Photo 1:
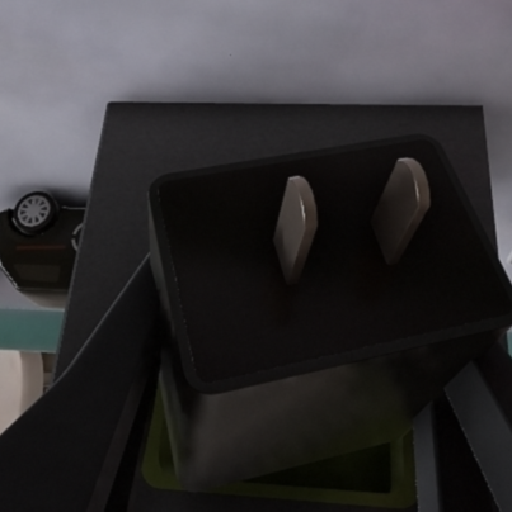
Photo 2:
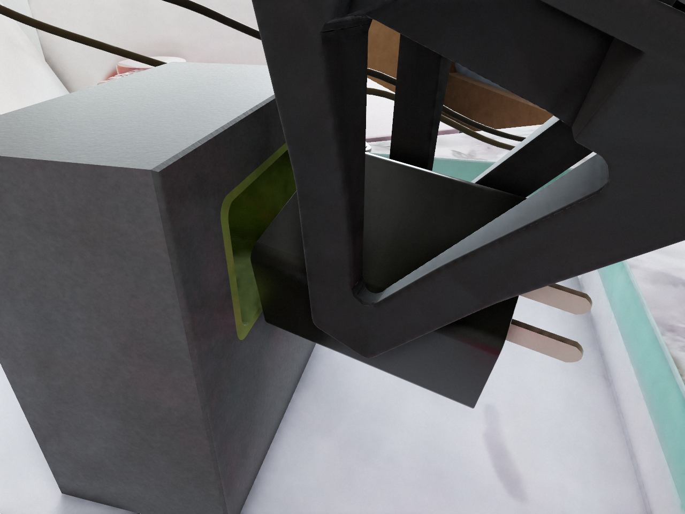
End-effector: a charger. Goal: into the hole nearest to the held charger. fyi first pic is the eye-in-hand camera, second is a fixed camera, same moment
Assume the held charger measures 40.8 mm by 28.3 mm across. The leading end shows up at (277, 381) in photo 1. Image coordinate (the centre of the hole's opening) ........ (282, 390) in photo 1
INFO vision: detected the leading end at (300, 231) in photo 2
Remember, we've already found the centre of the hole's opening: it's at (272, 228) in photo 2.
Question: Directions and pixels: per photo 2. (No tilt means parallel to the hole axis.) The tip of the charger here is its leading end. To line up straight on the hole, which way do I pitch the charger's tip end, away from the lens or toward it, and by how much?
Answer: Toward the lens, 5°
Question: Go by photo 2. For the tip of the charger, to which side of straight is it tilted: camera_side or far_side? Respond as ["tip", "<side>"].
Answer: ["tip", "far_side"]
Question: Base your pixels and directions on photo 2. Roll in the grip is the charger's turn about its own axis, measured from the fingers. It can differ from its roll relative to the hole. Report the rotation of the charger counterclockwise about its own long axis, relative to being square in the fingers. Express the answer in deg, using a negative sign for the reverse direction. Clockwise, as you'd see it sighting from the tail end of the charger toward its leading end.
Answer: 19
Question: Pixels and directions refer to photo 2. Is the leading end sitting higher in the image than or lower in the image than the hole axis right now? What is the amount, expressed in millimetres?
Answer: 0.1 mm lower
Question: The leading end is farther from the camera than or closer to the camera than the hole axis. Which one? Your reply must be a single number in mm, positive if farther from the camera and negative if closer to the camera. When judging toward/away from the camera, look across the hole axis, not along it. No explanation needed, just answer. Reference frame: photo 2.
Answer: 0.5
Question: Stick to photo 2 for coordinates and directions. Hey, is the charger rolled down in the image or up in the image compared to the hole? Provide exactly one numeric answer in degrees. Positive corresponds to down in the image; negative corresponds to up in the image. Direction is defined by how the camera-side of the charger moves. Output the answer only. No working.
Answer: 19
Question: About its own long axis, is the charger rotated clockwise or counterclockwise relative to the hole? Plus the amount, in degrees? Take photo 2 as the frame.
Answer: 19 degrees counterclockwise
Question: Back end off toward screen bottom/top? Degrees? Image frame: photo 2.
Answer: Toward screen bottom, 12°
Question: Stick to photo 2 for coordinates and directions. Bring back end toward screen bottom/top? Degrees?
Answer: Toward screen top, 12°
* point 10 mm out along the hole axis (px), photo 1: (278, 380)
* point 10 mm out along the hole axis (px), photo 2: (311, 232)
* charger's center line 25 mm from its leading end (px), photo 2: (395, 264)
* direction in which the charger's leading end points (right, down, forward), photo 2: [-0.90, -0.32, 0.28]
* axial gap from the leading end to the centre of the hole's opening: 7.1 mm
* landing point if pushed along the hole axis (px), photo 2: (273, 228)
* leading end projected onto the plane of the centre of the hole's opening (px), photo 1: (279, 388)
